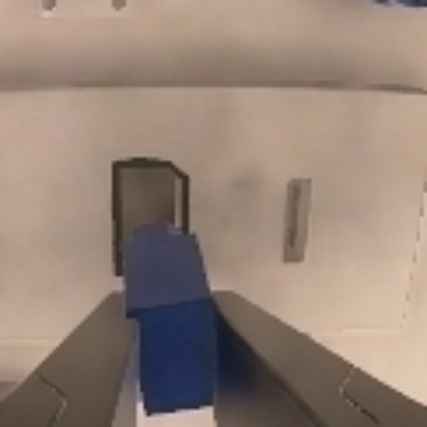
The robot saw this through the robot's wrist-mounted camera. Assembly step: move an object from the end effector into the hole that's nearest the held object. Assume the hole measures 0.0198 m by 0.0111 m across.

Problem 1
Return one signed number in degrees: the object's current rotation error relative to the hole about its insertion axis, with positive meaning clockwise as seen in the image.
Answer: -8.5
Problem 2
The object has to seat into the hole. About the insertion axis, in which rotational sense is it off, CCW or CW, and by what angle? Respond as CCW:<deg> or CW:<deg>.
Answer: CCW:8.5
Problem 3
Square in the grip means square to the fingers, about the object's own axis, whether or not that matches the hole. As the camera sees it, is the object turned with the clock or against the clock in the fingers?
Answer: against
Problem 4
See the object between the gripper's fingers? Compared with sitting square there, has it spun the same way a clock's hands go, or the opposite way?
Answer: It has spun the opposite way to a clock's hands, by 9.0°.
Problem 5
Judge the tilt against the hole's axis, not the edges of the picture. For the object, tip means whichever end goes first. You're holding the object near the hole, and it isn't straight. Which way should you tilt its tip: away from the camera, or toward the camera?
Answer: away
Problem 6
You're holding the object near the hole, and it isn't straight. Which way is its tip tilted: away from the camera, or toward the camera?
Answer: toward
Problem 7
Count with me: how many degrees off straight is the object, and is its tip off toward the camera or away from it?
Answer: 8.7 degrees, toward the camera.
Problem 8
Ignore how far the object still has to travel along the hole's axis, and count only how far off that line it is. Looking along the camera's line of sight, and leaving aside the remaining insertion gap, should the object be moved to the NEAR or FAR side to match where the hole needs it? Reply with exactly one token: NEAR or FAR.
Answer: NEAR
